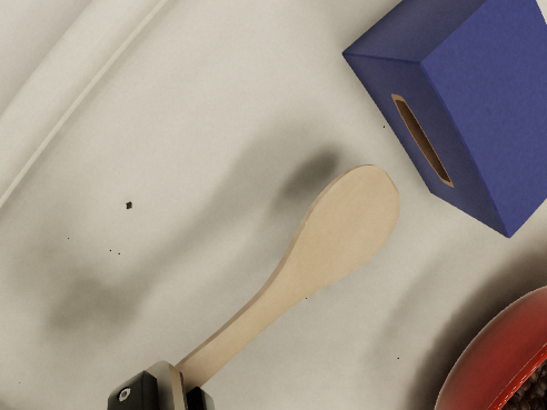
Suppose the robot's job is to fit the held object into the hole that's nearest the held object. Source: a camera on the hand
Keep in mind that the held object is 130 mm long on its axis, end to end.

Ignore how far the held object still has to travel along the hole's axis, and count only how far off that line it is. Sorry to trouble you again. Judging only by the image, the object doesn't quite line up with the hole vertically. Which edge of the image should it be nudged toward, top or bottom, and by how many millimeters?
Top, 2.1 mm
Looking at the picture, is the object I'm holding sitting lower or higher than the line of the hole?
lower
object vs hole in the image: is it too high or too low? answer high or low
low
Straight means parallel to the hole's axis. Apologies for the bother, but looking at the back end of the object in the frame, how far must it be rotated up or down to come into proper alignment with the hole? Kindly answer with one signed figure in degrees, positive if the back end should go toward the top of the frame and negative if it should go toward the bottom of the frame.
+4°
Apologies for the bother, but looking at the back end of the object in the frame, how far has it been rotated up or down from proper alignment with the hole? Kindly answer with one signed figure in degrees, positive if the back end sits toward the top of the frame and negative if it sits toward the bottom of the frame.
-4°
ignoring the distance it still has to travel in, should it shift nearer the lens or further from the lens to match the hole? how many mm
further from the lens, 4.2 mm
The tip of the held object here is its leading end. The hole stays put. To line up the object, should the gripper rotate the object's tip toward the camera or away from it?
Rotate the tip 6° toward the camera.
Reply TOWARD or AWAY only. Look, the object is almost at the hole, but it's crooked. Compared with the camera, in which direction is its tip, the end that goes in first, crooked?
AWAY
